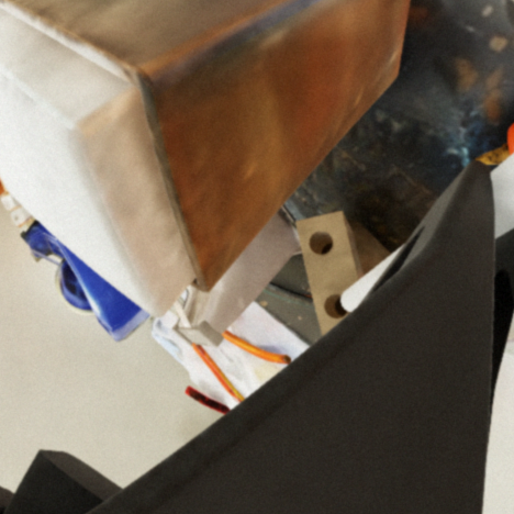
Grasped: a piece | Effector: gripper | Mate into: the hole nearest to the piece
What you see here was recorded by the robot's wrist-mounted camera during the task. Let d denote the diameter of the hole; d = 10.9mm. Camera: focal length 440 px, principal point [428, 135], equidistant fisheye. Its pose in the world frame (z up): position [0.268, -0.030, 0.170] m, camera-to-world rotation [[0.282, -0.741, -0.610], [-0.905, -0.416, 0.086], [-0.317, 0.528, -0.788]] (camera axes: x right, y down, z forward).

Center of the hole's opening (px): [336, 306]

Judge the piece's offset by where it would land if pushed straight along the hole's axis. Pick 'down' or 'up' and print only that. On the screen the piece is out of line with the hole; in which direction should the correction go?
down

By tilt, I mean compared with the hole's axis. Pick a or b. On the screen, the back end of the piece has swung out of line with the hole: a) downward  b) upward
b

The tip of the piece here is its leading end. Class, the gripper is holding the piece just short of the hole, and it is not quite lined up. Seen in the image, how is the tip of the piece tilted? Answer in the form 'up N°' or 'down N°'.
down 7.7°
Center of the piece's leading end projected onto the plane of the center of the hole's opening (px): [354, 300]
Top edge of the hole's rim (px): [336, 294]

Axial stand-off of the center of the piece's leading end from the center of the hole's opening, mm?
Can't tell exactly from nearly end-on: roughly 4 to 25 mm. A look from the side would settle it.

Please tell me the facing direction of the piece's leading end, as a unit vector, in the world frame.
[-0.94, 0.20, -0.27]
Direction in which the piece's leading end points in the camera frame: [-0.37, 0.47, 0.80]
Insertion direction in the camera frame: [-0.09, 0.38, 0.92]
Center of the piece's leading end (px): [352, 300]
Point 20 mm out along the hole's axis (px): [330, 306]
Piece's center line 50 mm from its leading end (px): [385, 279]
